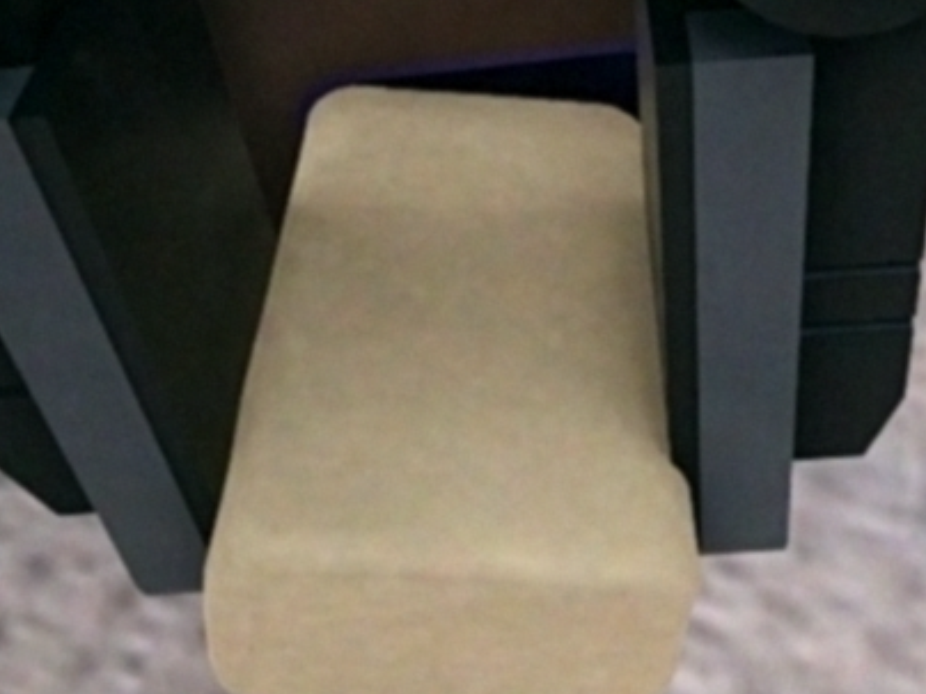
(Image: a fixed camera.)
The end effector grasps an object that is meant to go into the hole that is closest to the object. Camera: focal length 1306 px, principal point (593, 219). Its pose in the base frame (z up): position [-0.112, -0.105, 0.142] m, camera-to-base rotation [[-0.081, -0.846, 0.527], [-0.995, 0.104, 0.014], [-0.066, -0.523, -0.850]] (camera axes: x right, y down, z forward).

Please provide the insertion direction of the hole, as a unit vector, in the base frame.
[0.95, 0.00, -0.31]
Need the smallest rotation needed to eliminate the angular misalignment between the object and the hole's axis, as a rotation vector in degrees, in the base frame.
[0, -1, 1]
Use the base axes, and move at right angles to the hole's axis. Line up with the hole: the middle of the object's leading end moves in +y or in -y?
-y
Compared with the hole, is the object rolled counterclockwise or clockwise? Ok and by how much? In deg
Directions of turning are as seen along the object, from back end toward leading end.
clockwise, 12°
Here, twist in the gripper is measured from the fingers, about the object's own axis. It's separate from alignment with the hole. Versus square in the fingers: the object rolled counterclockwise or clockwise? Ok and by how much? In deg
clockwise, 11°
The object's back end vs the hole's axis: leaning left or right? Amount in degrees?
left, 1°
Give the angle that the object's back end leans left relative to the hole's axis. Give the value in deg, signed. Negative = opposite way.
1
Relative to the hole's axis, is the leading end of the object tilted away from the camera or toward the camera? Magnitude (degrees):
away, 1°
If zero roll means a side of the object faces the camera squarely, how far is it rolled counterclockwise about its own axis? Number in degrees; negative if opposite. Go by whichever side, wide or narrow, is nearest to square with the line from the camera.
-1
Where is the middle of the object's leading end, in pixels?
(478, 168)
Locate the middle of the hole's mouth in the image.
(509, 161)
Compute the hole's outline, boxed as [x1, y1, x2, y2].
[317, 52, 690, 258]
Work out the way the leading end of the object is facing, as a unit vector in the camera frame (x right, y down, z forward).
[-0.03, -0.63, 0.78]
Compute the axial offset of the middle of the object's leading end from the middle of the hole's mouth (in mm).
0.8 mm
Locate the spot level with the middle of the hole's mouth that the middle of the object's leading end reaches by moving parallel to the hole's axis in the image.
(479, 161)
